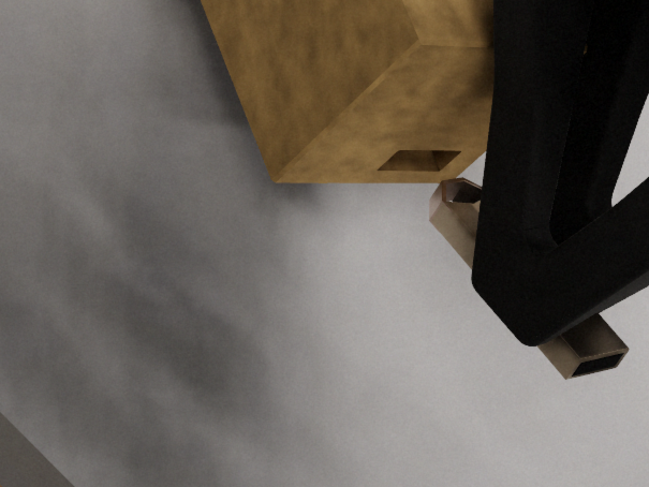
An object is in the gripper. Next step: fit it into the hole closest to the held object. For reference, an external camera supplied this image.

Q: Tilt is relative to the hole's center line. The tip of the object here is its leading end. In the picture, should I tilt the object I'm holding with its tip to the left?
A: No
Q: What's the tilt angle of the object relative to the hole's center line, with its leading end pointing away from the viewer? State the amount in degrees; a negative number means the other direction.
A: 4
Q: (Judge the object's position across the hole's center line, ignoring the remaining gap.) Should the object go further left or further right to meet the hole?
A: left
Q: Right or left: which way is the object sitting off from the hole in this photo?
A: right
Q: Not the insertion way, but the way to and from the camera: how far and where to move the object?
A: 1.7 mm closer to the camera
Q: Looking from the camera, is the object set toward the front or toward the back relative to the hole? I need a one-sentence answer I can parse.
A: It is set toward the back.
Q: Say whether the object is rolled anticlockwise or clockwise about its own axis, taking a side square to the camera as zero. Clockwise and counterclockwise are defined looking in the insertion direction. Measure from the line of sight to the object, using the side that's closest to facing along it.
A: Anticlockwise
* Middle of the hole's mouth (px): [419, 160]
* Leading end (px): [445, 188]
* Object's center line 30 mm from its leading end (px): [566, 328]
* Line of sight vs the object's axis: 65°
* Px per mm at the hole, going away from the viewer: 2.6
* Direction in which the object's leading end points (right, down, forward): [-0.56, -0.67, 0.48]
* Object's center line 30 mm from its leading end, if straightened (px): [518, 361]
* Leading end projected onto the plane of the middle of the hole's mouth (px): [433, 159]
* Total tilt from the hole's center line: 17°
